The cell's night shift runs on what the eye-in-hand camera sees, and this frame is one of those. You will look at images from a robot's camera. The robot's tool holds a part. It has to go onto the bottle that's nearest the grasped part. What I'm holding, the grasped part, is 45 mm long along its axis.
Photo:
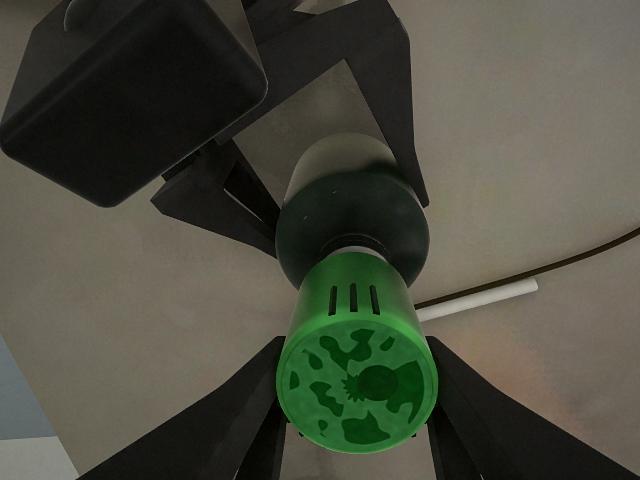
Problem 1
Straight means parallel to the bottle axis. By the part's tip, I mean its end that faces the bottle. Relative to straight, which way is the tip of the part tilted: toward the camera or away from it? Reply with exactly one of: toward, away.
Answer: away
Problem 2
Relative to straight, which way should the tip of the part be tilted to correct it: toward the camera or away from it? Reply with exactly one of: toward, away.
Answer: toward
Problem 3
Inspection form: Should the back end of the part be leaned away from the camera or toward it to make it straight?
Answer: The back end should be leaned 9.7° away from the camera.
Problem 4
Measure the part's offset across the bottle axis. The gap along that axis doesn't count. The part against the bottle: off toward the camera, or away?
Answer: away
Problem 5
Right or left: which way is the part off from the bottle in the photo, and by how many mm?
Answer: Left, 0.9 mm
